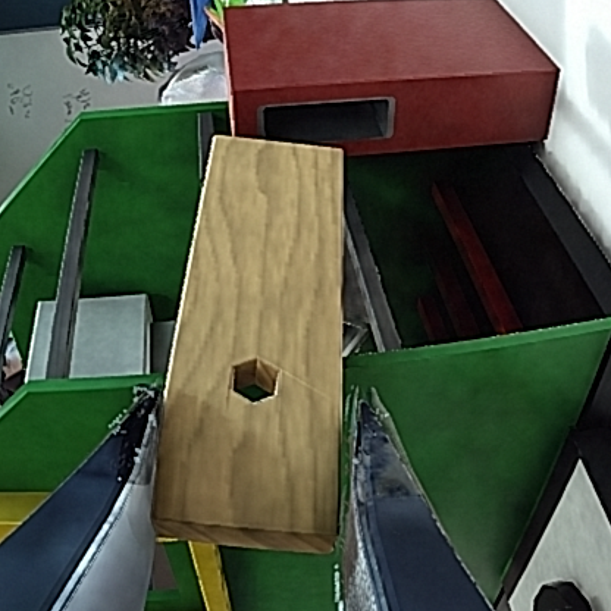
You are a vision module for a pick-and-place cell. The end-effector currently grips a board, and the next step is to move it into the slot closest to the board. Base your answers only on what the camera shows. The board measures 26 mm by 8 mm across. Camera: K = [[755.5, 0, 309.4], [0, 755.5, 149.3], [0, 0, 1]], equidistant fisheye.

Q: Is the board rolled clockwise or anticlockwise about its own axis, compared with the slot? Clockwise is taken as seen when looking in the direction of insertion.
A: Clockwise
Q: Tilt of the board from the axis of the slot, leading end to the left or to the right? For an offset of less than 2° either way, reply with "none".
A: Right
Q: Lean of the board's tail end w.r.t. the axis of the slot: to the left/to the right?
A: Left
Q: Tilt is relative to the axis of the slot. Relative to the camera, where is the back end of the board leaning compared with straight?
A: Away from the camera
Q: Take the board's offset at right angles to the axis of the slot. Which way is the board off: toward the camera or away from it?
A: Toward the camera, 4.1 mm.
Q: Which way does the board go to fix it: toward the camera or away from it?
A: Away from the camera, 4.1 mm.
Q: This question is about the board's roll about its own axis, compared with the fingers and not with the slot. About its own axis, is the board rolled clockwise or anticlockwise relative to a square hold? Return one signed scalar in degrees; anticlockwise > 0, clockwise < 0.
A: -5
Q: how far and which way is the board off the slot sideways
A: 11.9 mm left
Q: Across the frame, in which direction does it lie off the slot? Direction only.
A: left
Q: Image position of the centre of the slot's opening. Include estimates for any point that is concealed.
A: [326, 122]
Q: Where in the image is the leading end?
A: [277, 155]
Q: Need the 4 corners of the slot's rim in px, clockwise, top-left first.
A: [263, 107], [389, 98], [386, 136], [264, 145]
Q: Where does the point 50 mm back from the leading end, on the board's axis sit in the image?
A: [256, 360]
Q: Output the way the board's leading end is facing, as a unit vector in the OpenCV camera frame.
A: [0.03, -0.64, 0.77]
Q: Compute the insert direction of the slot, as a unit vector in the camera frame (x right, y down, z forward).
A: [-0.14, -0.54, 0.83]
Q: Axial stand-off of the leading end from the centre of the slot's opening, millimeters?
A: 13.7 mm
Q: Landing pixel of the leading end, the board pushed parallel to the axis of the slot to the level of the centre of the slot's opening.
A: [270, 120]
